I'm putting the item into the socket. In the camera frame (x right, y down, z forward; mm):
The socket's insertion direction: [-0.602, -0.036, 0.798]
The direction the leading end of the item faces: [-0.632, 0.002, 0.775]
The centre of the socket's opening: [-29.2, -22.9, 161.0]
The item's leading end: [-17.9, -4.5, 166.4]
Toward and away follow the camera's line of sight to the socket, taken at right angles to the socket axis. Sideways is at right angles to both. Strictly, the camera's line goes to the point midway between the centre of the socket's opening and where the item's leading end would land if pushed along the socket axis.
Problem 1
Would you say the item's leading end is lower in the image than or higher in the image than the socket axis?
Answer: Lower
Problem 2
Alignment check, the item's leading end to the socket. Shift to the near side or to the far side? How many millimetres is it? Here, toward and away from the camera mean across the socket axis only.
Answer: 10 mm to the near side
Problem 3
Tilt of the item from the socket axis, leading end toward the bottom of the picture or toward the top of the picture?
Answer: Down
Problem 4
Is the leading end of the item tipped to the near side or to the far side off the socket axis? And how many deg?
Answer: 2° to the near side
